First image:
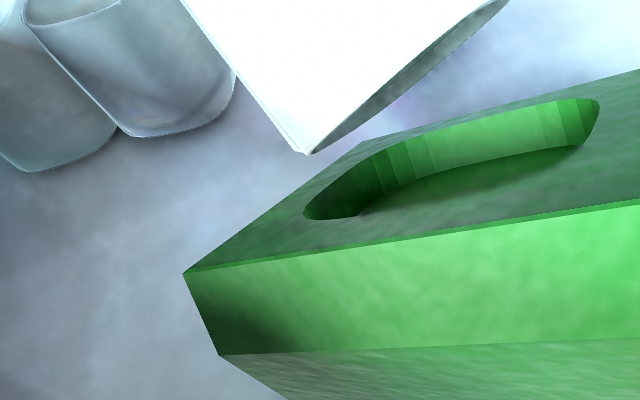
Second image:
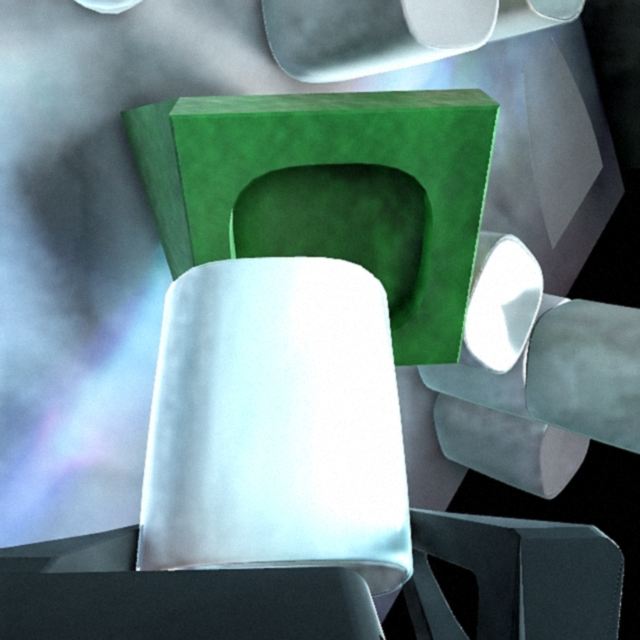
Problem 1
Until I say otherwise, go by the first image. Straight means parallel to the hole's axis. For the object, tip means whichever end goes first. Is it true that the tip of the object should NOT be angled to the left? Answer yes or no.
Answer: no
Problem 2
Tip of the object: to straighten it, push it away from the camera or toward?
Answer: Away
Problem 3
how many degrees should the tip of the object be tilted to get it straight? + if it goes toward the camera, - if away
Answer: -10°
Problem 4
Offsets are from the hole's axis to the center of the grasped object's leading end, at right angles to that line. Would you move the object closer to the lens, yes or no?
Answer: Yes
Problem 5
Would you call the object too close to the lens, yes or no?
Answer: No
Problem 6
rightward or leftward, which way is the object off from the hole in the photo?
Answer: leftward
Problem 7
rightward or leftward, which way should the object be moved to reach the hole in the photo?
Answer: rightward
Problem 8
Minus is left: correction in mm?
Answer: 2 mm
